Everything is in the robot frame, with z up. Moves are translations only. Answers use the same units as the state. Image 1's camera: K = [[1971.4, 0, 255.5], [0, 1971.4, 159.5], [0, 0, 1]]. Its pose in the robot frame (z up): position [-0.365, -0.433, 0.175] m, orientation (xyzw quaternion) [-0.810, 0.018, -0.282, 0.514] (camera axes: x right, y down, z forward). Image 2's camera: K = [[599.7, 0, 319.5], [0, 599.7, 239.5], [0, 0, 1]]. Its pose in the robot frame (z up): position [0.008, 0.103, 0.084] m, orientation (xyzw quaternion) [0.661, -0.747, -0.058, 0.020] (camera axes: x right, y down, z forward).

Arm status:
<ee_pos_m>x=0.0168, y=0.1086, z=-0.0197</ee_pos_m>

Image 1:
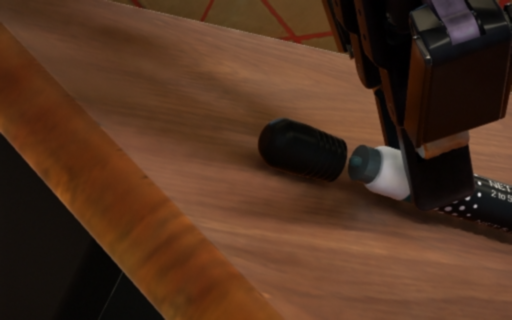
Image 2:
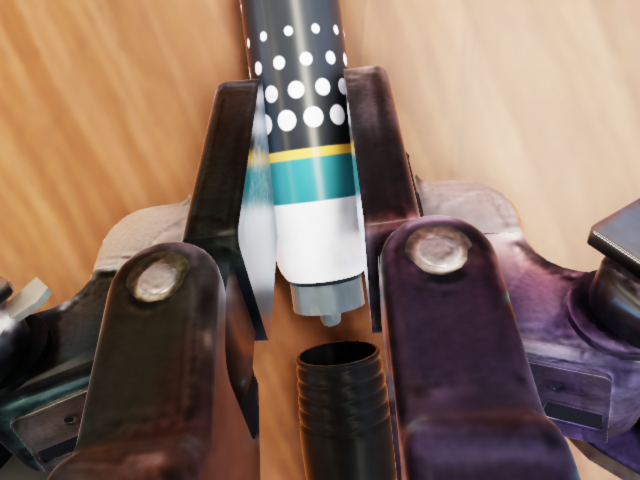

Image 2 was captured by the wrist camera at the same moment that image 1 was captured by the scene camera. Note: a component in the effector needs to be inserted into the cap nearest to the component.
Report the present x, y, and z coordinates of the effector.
x=0.0168, y=0.1086, z=-0.0197
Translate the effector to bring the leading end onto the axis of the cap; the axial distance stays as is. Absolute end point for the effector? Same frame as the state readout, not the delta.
x=0.0168, y=0.1083, z=-0.0215
